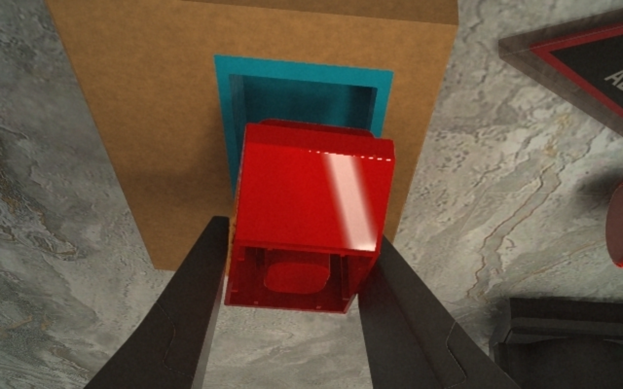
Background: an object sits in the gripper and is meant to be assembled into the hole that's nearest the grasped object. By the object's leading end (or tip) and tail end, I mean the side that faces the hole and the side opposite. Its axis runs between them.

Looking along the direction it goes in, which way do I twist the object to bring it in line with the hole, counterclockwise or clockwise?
Twist it 9° counterclockwise.
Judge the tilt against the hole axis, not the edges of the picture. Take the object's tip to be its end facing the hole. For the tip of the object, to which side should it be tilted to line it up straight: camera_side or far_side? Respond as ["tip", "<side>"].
["tip", "camera_side"]
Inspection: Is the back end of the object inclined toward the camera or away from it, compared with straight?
The back end is inclined 3° toward the camera.
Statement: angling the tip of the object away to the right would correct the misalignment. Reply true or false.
true
